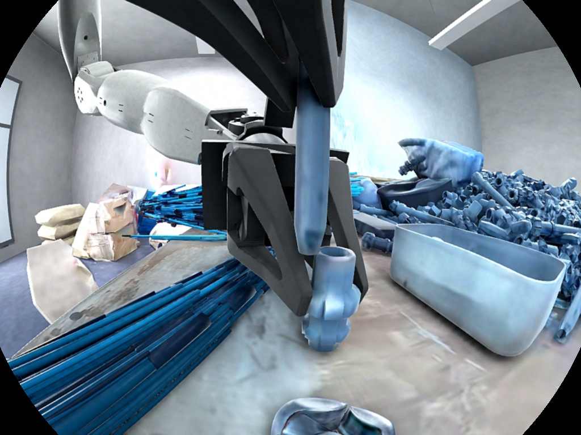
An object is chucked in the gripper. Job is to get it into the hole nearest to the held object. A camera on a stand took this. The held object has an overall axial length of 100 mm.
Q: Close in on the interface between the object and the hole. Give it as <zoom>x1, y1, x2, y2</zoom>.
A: <zoom>200, 120, 390, 310</zoom>
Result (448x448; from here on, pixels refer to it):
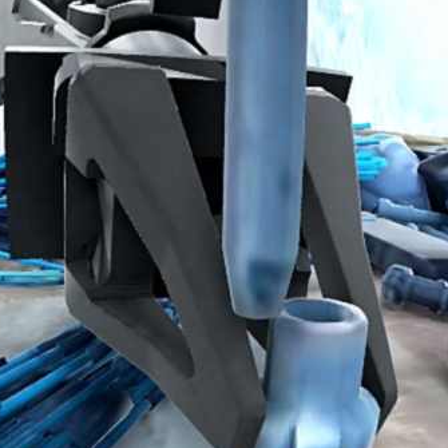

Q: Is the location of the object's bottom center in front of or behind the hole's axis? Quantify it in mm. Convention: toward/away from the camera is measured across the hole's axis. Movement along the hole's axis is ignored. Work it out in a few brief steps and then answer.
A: Bottom at (257, 310), hole at (319, 311)
Gap along the axis ≈ 1.4 mm
Pushed straight in, it lands at (256, 320)
Its miss has a component of 12.8 px toward the viewer
Scale that way ≈ 2.16 px/mm
Offset = 12.8 / 2.16 = 5.9 mm
Answer: 5.9 mm in front

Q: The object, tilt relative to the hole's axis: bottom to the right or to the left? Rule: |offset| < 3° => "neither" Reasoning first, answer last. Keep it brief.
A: Bottom at (257, 310)
30 mm back along its center line: (265, 92)
If it were straight, that would be at (266, 93)
The difference has a component of 0.8 px to the left
At about 7.52 px/mm, that's 0.8 / 7.52 = 0.1 mm
Its rear end leans asin(0.1 / 30) = 0° that way
Answer: neither

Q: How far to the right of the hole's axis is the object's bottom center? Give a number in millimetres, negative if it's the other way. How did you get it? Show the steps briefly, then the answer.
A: Bottom at (257, 310), hole at (319, 311)
Gap along the axis ≈ 1.4 mm
Pushed straight in, it lands at (256, 320)
Its miss has a component of 61.6 px to the left
Scale that way ≈ 6.82 px/mm
Offset = 61.6 / 6.82 = 9.0 mm
Answer: -9.0
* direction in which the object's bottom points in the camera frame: [-0.03, 0.98, 0.18]
